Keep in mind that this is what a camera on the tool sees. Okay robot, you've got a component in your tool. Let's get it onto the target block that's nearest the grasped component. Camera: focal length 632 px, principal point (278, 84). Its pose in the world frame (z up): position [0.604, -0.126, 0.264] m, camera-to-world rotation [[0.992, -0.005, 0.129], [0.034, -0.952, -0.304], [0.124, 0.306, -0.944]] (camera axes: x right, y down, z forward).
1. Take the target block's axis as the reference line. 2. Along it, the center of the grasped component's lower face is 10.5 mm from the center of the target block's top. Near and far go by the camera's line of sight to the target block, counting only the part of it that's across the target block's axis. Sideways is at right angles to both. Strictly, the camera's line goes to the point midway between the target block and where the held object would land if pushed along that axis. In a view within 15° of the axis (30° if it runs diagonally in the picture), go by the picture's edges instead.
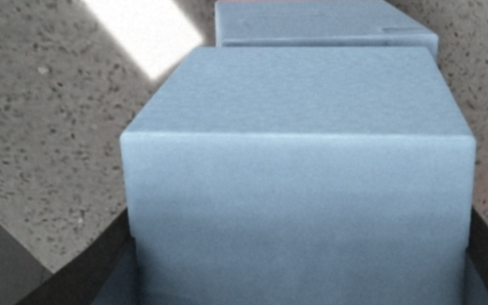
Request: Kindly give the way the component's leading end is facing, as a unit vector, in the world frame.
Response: [0.21, 0.01, -0.98]
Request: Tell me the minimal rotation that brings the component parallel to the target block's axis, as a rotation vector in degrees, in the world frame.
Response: [-1, 12, 0]
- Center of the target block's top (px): (329, 138)
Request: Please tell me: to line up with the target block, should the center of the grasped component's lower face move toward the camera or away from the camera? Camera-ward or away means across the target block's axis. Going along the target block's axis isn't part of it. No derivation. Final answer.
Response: Away
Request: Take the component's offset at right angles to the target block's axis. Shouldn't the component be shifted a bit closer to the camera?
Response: No
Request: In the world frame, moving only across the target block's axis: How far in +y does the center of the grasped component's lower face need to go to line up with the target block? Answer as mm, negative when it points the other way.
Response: 0
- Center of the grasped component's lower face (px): (309, 155)
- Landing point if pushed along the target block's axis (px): (302, 139)
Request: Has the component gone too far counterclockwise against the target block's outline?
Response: Yes
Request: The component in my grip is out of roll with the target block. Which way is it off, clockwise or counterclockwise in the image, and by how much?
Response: Counterclockwise, by 2°.
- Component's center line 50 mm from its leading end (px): (297, 276)
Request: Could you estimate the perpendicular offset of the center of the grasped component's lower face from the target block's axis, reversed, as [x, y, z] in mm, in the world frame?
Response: [7.3, 0.1, 0.0]
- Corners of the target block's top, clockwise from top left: (220, 38), (441, 33), (424, 224), (224, 237)
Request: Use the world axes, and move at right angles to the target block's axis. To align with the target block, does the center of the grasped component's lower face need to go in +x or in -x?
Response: +x
